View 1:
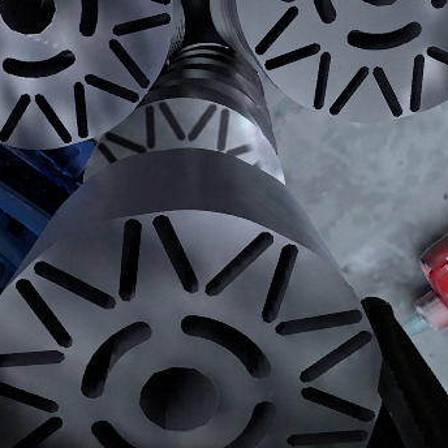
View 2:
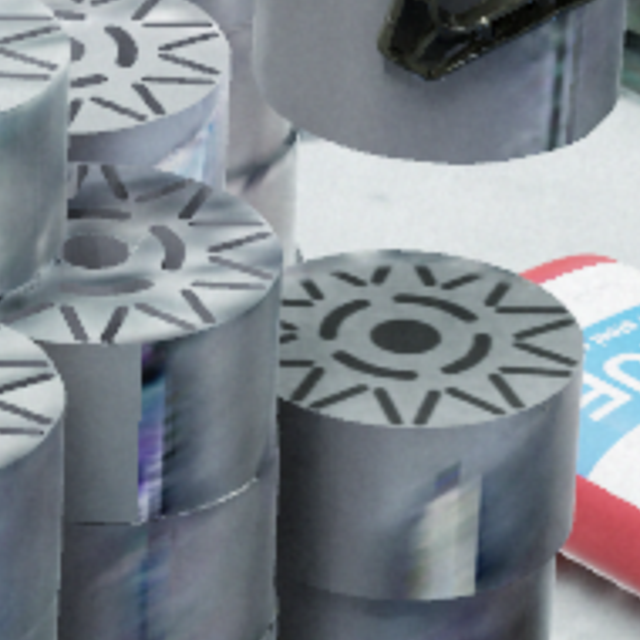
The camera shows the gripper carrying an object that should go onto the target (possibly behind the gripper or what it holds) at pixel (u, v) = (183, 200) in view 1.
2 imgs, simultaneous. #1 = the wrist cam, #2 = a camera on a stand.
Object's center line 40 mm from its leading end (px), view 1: (179, 397)
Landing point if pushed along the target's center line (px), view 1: (185, 209)
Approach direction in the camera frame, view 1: [0.00, -0.30, 0.95]
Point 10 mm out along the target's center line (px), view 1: (183, 209)
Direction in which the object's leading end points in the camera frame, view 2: [-0.07, 0.87, 0.48]
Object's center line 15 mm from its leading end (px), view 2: (440, 11)
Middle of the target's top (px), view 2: (405, 336)
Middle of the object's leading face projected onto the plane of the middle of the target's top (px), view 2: (421, 335)
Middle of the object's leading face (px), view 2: (435, 76)
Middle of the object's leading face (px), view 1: (182, 288)
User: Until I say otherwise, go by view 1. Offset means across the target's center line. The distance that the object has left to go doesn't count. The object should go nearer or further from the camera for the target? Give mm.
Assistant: Nearer, 3.4 mm.
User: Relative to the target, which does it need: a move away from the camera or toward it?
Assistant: toward
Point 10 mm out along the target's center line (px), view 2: (407, 294)
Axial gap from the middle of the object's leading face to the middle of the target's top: 60.3 mm
